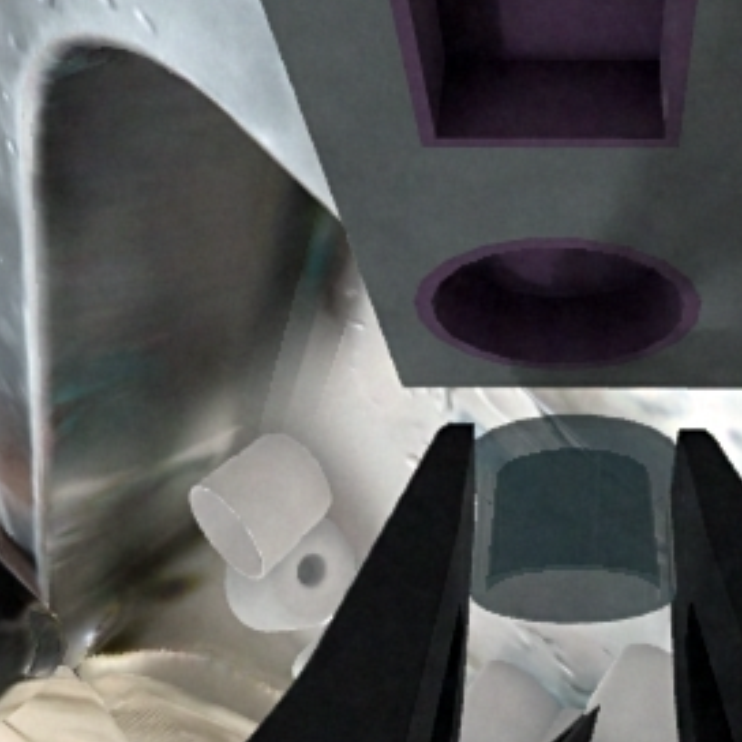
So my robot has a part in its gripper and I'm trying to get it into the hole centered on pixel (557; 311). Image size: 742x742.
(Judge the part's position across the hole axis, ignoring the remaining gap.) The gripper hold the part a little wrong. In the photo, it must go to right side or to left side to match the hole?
Left side
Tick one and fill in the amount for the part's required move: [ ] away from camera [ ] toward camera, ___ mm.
Toward camera, 15.7 mm
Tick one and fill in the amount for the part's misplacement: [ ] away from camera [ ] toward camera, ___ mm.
Away from camera, 15.7 mm
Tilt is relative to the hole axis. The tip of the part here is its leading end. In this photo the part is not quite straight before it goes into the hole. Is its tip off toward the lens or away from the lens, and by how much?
Away from the lens, 2.9°
